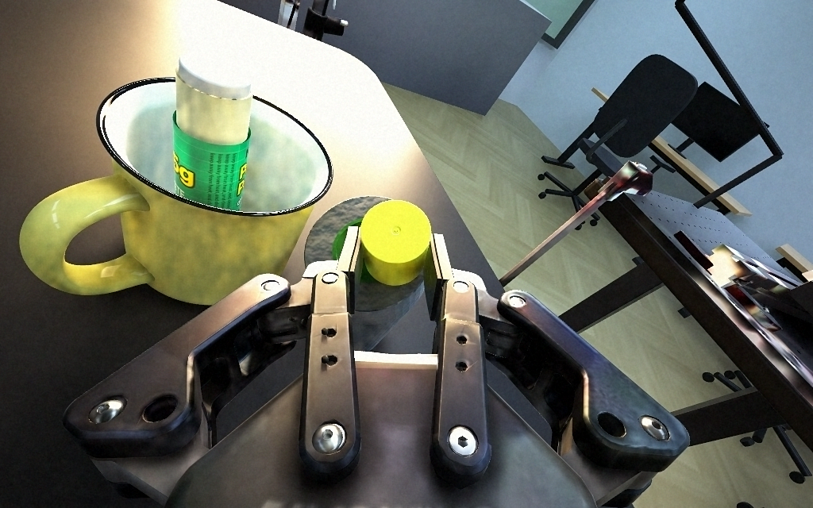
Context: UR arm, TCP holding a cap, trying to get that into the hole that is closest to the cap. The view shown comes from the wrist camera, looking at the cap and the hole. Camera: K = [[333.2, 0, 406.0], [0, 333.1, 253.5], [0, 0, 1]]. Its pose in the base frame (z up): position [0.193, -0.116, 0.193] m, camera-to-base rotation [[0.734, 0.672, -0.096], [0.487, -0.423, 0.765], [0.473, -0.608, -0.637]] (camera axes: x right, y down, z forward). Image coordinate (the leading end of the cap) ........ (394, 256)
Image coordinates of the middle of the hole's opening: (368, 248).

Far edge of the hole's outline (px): (365, 220)
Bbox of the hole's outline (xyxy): [335, 220, 400, 279]
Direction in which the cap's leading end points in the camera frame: [-0.05, 0.39, 0.92]
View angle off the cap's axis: 22°
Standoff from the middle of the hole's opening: 5 mm
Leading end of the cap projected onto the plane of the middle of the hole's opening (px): (394, 260)
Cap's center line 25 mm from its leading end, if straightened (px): (393, 233)
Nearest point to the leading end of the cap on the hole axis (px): (367, 244)

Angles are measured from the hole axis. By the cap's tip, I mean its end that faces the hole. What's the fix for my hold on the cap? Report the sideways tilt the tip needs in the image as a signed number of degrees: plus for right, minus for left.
2°

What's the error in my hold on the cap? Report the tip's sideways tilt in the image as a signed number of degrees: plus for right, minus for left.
-2°

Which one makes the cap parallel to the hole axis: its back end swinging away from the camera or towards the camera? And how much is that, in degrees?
Away, 1°

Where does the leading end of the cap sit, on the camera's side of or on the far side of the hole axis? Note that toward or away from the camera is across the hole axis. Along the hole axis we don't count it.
Camera's side

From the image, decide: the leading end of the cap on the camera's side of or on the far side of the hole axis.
Camera's side

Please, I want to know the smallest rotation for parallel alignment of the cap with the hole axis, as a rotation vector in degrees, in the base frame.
[1, -2, -1]

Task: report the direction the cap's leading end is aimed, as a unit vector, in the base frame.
[0.14, 0.51, -0.85]
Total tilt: 2°
